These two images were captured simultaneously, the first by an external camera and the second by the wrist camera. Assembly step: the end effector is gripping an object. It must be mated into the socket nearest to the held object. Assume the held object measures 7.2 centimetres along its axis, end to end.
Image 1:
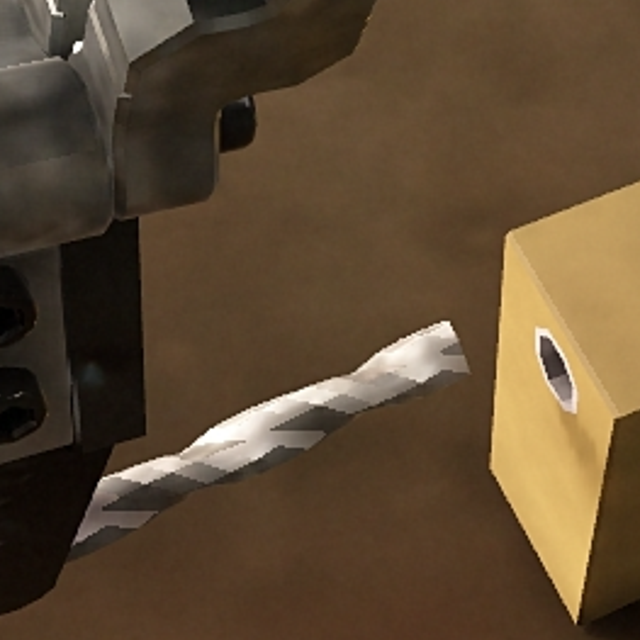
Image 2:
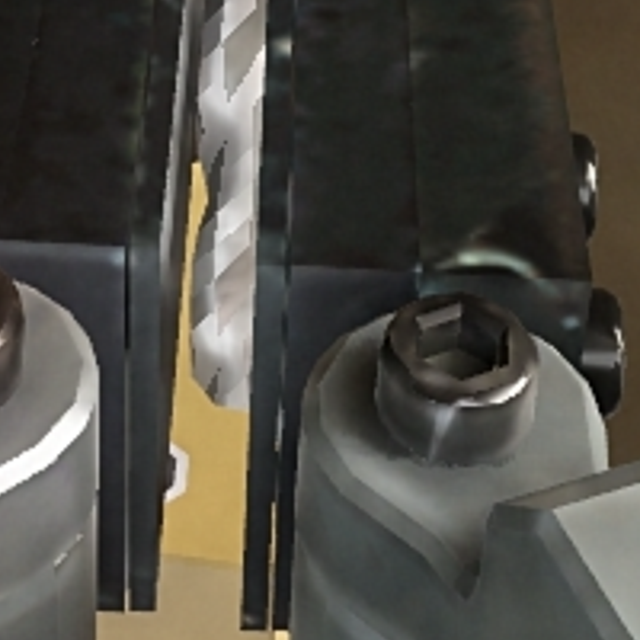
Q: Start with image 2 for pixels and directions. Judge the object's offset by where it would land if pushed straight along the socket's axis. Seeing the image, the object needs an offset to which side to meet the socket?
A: The left

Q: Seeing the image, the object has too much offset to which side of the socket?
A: The right

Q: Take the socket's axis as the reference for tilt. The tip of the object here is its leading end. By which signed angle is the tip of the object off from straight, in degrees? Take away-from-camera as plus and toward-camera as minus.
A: -5°
